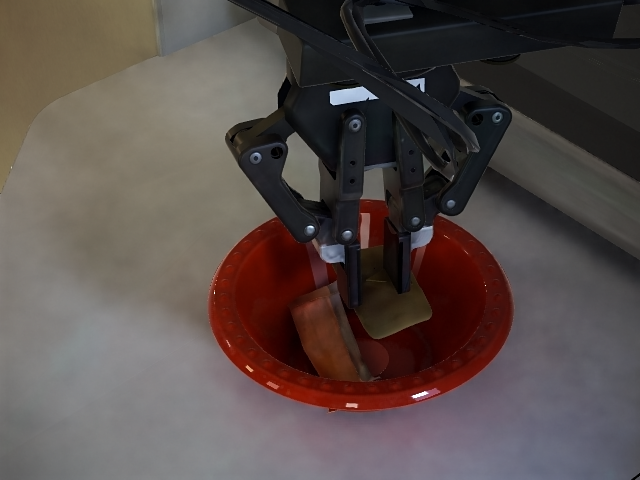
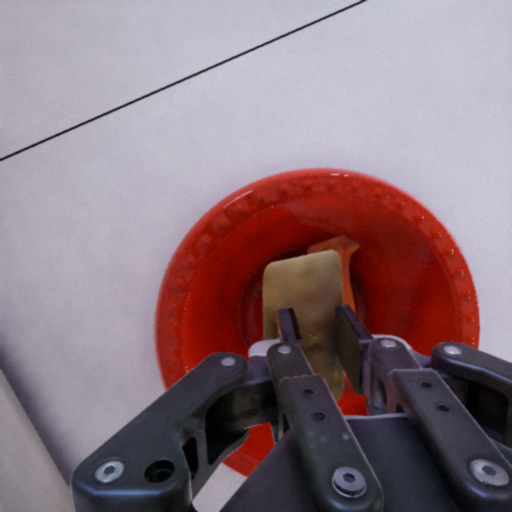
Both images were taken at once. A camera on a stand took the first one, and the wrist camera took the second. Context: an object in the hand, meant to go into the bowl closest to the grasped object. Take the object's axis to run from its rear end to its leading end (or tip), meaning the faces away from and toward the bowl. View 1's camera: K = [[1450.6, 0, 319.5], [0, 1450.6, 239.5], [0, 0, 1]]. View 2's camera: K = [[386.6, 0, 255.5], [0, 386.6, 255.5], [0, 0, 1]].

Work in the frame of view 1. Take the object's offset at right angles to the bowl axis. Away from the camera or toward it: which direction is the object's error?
Toward the camera.

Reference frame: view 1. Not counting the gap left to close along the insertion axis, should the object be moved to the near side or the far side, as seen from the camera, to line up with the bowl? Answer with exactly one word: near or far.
far

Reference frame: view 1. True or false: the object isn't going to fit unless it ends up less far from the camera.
False

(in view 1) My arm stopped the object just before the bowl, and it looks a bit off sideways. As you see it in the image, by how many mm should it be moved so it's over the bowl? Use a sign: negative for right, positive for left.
+10 mm

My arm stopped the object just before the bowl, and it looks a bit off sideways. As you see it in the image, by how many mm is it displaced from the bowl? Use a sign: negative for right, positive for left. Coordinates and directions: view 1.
-10 mm

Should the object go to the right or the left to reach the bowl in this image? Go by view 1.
The left
